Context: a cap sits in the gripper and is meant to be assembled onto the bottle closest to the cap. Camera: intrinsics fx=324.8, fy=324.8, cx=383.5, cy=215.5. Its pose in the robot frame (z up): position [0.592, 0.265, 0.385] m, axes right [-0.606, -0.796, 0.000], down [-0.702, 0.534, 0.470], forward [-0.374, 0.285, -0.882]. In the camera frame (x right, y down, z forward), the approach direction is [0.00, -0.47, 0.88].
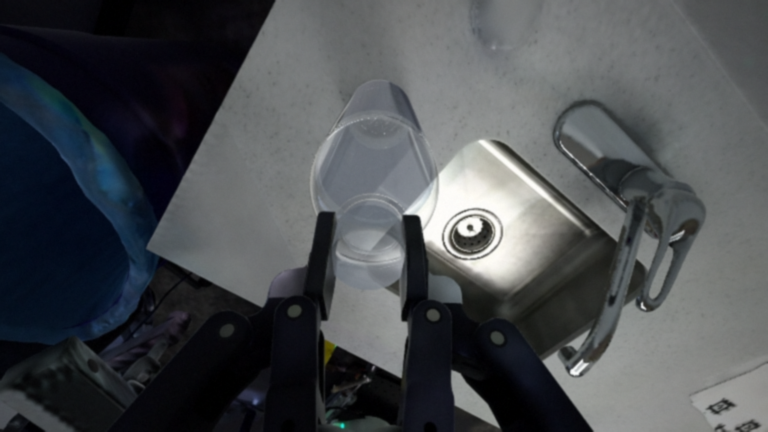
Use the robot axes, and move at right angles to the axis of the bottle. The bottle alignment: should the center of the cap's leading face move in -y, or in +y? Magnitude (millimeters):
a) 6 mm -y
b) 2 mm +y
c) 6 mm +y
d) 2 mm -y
d
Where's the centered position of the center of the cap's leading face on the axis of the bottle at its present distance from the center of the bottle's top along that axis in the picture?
x=371, y=232
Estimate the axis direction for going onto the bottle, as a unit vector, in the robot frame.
[0.00, 0.00, -1.00]
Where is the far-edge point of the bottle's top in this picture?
x=369, y=263
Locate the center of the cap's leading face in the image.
x=369, y=235
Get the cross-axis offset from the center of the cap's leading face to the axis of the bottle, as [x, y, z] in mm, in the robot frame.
[0.8, -1.7, 0.0]
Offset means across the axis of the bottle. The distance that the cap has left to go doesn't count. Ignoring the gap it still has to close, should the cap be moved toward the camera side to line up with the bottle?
Yes
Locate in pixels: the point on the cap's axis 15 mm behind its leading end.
x=368, y=257
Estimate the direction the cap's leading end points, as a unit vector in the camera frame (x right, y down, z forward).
[-0.01, -0.50, 0.87]
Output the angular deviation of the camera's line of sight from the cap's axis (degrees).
33°
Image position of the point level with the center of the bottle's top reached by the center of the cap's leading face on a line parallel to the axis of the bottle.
x=369, y=234
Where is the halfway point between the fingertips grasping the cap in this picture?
x=369, y=228
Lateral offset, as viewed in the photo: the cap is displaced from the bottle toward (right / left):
Left
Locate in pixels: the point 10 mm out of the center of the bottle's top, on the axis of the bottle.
x=370, y=244
